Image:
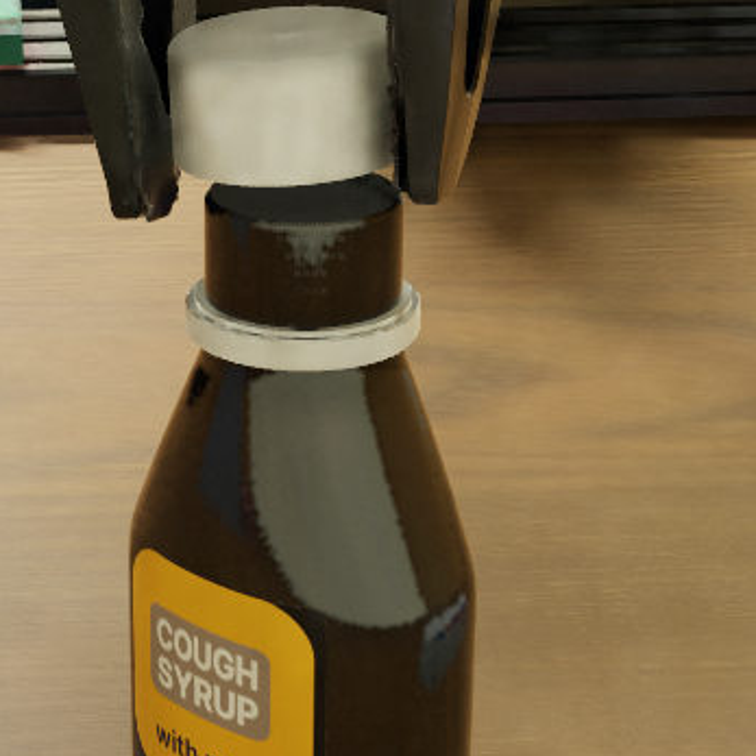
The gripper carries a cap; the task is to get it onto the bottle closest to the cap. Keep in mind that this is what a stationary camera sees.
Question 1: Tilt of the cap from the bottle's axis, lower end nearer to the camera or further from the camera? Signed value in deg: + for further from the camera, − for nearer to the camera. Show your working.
Lower end at [293, 151]
10 mm back along its center line: [288, 75]
If it were straight, that would be at [294, 75]
The difference has a component of 0.6 px further from the camera
At about 2.24 px/mm, that's 0.6 / 2.24 = 0.3 mm
Its tail end leans asin(0.3 / 10) = 2° that way, so its lower end points nearer to the camera
Answer: -2
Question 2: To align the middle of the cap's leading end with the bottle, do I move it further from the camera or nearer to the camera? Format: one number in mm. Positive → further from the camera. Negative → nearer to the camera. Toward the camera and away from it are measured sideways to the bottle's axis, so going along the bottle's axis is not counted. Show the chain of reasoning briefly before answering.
Lower end at [293, 151], bottle at [304, 191]
Gap along the axis ≈ 3.8 mm
Pushed straight on, it lands at [293, 179]
Its miss has a component of 11.8 px further from the camera
Scale that way ≈ 2.51 px/mm
Offset = 11.8 / 2.51 = 4.7 mm
Answer: -4.7
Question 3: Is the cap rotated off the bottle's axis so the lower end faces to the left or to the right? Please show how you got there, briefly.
Lower end at [293, 151]
10 mm back along its center line: [288, 75]
If it were straight, that would be at [294, 75]
The difference has a component of 6.3 px to the left
At about 7.98 px/mm, that's 6.3 / 7.98 = 0.8 mm
Its tail end leans asin(0.8 / 10) = 5° that way, so its lower end points to the right
Answer: right
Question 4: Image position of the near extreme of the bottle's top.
[304, 224]
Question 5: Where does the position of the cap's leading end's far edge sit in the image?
[294, 119]
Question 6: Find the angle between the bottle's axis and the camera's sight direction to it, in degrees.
71
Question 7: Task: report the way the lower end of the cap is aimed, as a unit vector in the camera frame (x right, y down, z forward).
[0.05, 0.95, 0.31]
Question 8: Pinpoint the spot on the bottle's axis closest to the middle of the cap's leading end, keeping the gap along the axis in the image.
[305, 163]
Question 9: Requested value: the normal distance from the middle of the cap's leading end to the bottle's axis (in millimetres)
4.9
